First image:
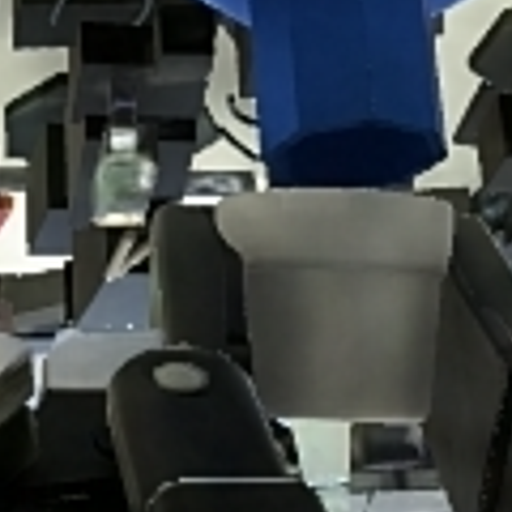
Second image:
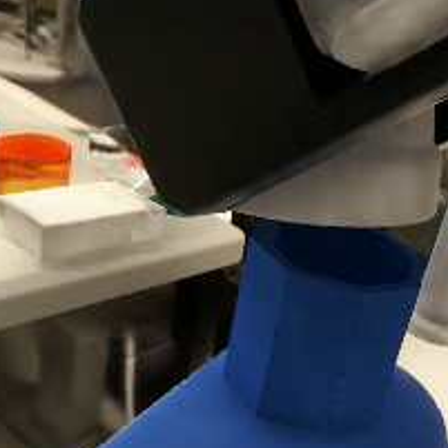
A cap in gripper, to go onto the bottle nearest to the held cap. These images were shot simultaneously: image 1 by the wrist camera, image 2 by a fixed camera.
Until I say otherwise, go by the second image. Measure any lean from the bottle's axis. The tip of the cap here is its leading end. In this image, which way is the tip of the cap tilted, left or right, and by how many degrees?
Right, 11 degrees

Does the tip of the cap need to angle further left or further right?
Further left

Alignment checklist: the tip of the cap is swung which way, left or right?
right

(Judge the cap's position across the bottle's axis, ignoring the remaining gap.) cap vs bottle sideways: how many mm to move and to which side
3 mm, right

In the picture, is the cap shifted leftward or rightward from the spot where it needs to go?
It's shifted leftward.

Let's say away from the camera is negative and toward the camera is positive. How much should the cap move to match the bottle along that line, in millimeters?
+4 mm

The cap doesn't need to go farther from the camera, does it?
No, it doesn't.

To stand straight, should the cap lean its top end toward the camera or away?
toward

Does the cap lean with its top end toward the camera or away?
away
